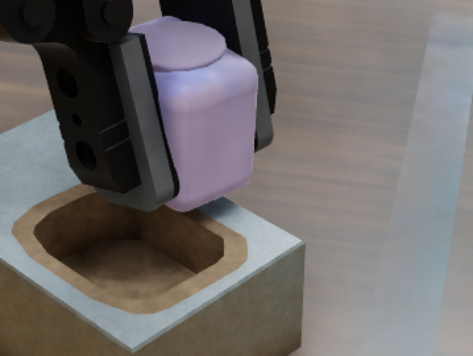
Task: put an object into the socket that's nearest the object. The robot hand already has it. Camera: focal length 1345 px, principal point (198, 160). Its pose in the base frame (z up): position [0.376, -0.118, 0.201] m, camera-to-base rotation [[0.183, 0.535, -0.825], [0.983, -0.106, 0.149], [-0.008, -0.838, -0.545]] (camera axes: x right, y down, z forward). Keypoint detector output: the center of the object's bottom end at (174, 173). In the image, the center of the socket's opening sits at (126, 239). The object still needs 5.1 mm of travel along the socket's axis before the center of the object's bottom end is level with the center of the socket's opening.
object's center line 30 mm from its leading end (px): (173, 57)
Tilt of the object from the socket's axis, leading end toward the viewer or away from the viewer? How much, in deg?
away, 1°
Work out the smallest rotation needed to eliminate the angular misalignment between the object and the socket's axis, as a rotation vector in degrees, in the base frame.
[1, -1, 0]
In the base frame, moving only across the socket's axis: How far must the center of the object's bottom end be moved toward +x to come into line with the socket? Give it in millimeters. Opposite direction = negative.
+15.5
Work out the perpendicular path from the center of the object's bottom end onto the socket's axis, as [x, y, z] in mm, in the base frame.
[15.5, -13.2, 0.0]
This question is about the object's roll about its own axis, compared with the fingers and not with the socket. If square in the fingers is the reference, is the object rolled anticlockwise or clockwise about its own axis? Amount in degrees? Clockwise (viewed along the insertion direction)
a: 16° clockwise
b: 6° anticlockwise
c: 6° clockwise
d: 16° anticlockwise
c
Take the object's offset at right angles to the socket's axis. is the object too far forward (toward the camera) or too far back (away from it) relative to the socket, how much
too far back, 17.1 mm
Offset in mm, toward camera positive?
-17.1 mm
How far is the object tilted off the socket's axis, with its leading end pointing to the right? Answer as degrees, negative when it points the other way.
-1
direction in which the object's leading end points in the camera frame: [-0.01, 0.83, 0.56]
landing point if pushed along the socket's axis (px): (174, 192)
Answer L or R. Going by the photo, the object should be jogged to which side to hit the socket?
L
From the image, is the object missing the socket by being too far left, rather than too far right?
No
